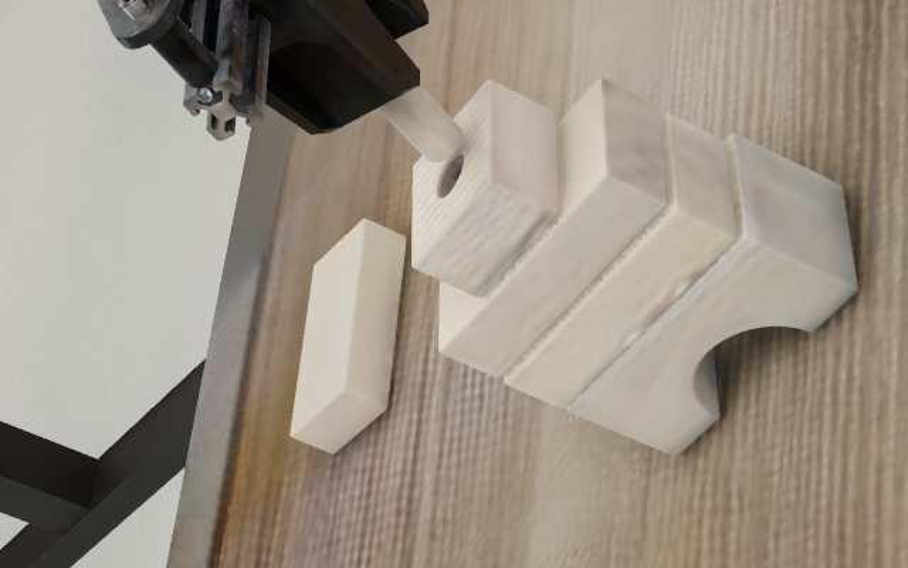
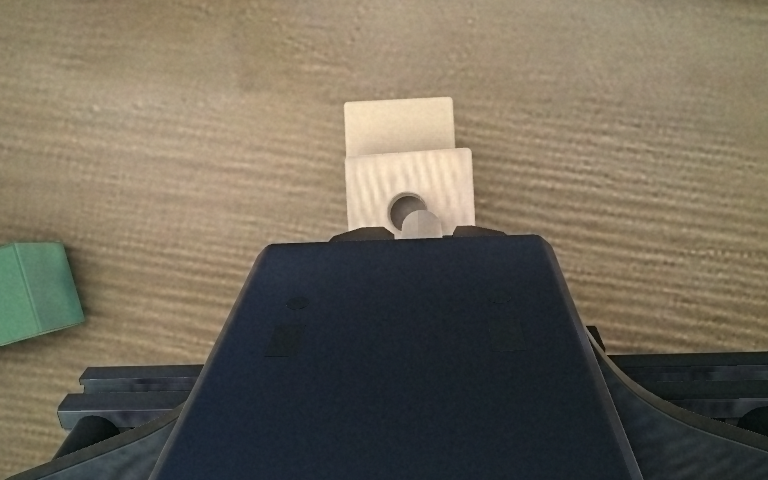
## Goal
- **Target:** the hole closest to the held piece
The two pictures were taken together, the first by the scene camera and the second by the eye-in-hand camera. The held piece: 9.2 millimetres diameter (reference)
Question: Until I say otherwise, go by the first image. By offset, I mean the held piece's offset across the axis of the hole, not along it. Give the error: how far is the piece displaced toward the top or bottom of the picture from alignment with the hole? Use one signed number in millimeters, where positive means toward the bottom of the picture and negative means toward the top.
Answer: -5.1 mm
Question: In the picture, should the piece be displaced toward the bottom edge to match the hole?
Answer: Yes
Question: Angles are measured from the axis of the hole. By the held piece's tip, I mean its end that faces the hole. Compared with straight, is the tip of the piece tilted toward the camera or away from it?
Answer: The tip is tilted 14.6° away from the camera.
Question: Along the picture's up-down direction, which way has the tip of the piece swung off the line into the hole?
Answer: Downward
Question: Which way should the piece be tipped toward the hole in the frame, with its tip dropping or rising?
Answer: rising
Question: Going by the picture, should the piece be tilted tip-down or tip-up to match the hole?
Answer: tip-up
